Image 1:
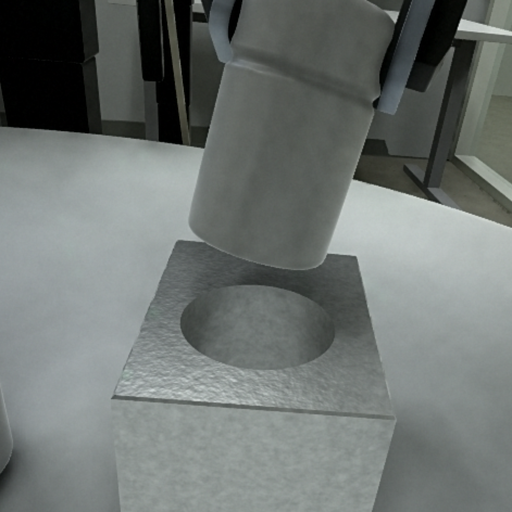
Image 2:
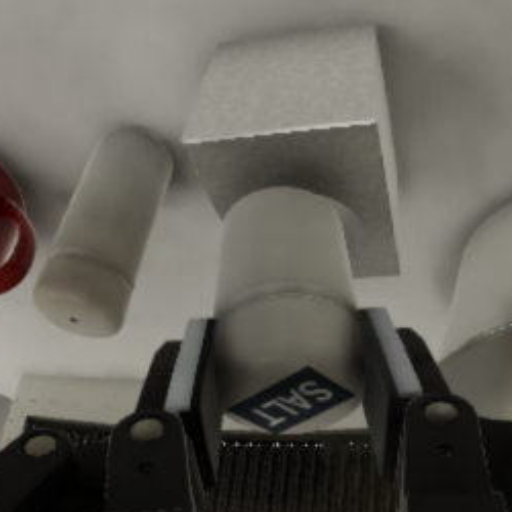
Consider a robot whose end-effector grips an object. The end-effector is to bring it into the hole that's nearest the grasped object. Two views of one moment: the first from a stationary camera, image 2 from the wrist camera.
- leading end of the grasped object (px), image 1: (255, 246)
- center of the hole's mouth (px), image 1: (258, 322)
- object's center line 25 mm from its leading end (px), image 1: (282, 151)
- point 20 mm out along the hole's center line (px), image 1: (264, 250)
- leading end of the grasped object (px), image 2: (281, 233)
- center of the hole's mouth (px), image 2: (304, 230)
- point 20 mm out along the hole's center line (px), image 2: (299, 280)
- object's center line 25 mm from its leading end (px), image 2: (284, 292)
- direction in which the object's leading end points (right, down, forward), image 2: [-0.05, -0.58, 0.81]
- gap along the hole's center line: 1.33 cm
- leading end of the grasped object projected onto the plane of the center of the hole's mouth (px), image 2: (286, 200)
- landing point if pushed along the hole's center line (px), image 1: (251, 289)

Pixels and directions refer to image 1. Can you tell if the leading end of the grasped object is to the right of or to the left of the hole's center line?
left

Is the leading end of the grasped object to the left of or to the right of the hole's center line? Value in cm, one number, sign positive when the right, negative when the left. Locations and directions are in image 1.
-0.24

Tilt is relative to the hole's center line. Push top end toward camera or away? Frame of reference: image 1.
toward

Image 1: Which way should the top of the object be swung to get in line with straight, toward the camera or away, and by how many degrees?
Toward the camera, 11°

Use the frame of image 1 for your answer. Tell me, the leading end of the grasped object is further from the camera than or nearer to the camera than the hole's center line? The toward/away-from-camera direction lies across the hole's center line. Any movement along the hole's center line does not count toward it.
further

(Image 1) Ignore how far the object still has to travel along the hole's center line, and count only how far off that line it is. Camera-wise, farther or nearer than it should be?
Farther

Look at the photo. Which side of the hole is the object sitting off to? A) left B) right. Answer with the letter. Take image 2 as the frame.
A

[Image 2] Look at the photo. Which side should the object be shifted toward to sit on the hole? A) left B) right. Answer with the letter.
B
